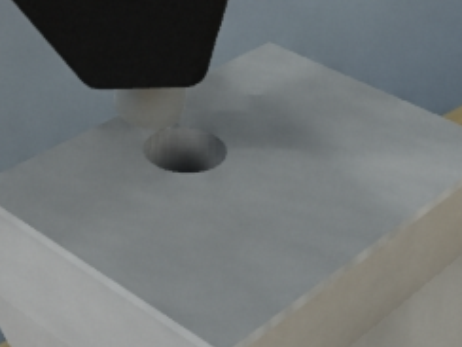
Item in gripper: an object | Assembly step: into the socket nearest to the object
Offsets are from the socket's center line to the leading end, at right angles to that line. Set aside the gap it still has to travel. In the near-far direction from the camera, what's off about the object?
It's too far from the camera.

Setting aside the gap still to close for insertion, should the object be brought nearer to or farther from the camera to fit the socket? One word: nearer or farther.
nearer

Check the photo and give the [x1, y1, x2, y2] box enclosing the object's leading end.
[113, 81, 183, 129]

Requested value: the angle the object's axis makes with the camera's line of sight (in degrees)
49.3

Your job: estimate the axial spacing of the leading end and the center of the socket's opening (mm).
5.4

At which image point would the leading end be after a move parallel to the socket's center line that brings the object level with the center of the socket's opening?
(147, 142)

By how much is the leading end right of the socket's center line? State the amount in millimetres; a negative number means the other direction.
-4.7

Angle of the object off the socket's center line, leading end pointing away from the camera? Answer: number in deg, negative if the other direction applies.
+11.0

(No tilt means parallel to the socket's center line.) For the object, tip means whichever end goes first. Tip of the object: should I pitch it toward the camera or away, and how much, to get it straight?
Toward, 11.0°

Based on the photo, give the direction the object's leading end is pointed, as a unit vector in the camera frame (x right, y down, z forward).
[-0.18, 0.80, 0.57]

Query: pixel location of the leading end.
(148, 105)

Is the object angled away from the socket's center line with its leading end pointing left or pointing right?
Left

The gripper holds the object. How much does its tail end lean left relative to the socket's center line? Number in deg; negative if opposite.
-8.0
